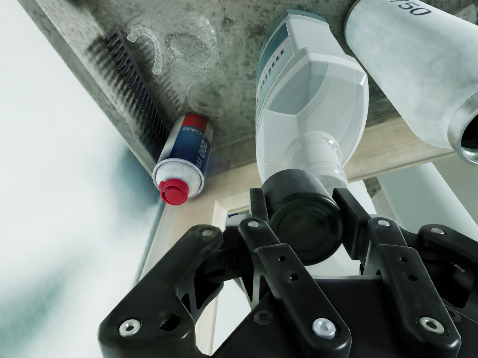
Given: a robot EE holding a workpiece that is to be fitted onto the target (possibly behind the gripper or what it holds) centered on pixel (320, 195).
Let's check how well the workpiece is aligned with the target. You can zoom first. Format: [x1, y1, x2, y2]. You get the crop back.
[200, 100, 390, 290]
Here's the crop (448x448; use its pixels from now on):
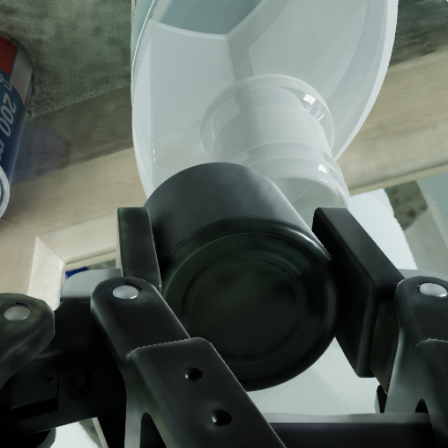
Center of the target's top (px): (284, 224)
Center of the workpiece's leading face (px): (213, 237)
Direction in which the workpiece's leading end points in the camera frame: [-0.01, -0.31, 0.95]
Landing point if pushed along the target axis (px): (211, 216)
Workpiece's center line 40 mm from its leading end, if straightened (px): (228, 363)
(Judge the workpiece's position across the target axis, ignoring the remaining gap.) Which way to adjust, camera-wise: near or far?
Far.
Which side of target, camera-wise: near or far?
Near.
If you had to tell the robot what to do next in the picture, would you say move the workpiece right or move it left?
I'd say move it right.
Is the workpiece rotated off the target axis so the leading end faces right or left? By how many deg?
Left, 8°
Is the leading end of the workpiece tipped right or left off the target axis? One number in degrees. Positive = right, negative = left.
-8
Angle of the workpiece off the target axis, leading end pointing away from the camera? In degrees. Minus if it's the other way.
20
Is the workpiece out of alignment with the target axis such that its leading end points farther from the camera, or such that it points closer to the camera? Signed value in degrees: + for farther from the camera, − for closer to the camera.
20
